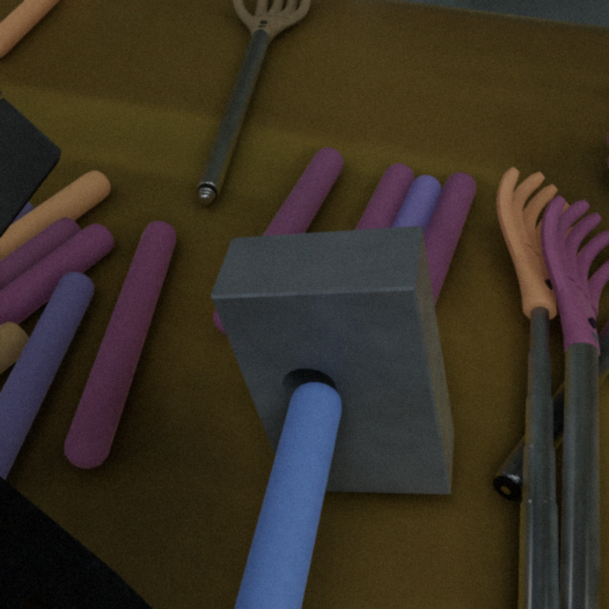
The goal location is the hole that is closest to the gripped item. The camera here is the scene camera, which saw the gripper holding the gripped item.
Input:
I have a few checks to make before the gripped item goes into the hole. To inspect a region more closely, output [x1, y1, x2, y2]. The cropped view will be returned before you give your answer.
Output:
[210, 360, 450, 600]
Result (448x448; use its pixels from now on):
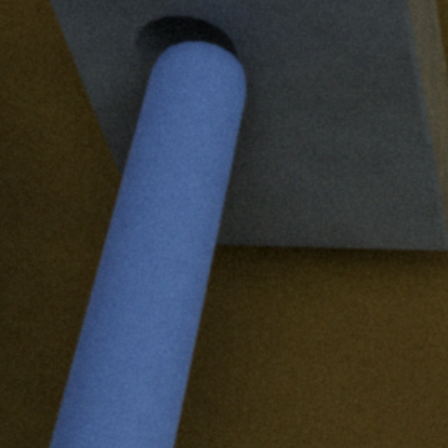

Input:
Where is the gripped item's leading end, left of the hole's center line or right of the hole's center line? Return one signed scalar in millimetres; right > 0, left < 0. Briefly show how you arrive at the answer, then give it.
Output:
Leading end at (202, 66), hole at (185, 49)
Gap along the axis ≈ 2.5 mm
Pushed straight in, it lands at (205, 52)
Its miss has a component of 19.6 px right
Scale that way ≈ 7.53 px/mm
Offset = 19.6 / 7.53 = 2.6 mm
Final answer: 2.6

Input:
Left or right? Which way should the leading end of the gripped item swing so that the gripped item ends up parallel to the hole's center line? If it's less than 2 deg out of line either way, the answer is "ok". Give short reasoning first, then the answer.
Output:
Leading end at (202, 66)
30 mm back along its center line: (156, 259)
If it were straight, that would be at (160, 261)
The difference has a component of 4.6 px left
At about 8.51 px/mm, that's 4.6 / 8.51 = 0.5 mm
Its rear end leans asin(0.5 / 30) = 1° that way, so its leading end points right
Final answer: ok

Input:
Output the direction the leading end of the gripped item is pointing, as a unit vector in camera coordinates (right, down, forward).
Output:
[0.19, -0.68, 0.71]

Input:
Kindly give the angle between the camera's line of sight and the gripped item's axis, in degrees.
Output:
51 deg
